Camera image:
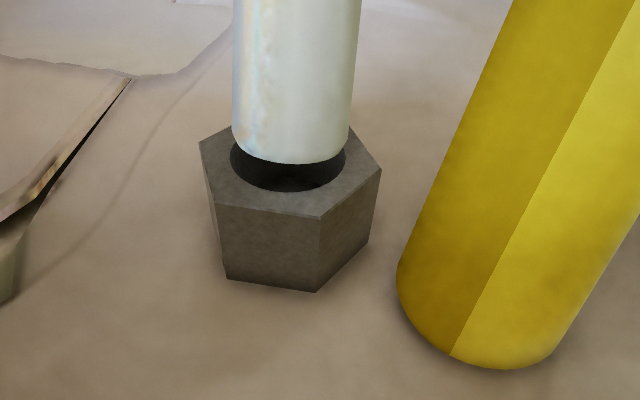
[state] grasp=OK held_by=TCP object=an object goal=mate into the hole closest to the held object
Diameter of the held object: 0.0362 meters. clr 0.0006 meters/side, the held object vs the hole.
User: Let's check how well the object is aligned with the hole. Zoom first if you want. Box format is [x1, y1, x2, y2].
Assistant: [120, 0, 430, 310]
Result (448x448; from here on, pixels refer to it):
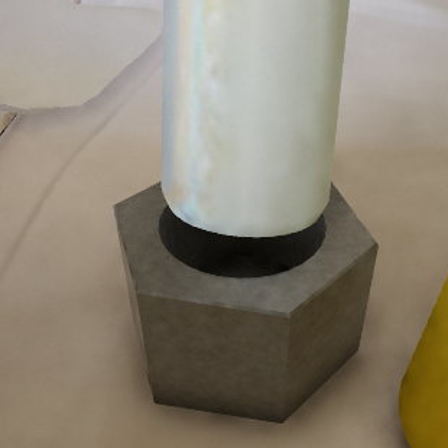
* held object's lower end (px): (245, 203)
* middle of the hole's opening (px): (243, 222)
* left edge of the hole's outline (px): (158, 222)
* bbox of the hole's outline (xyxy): [158, 177, 326, 278]
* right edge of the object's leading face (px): (323, 208)
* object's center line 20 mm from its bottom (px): (251, 112)
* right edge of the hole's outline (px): (325, 223)
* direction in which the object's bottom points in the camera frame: [-0.09, 0.85, 0.52]
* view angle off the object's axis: 67 degrees
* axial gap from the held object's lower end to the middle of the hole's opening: 4.9 mm
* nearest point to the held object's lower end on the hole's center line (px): (243, 204)
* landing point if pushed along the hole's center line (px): (245, 221)
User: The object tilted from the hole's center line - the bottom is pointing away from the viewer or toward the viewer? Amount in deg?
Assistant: toward, 11 degrees
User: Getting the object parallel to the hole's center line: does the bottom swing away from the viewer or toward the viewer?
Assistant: away
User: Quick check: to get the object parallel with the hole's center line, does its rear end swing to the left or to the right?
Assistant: left
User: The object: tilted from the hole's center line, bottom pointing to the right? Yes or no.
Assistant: no
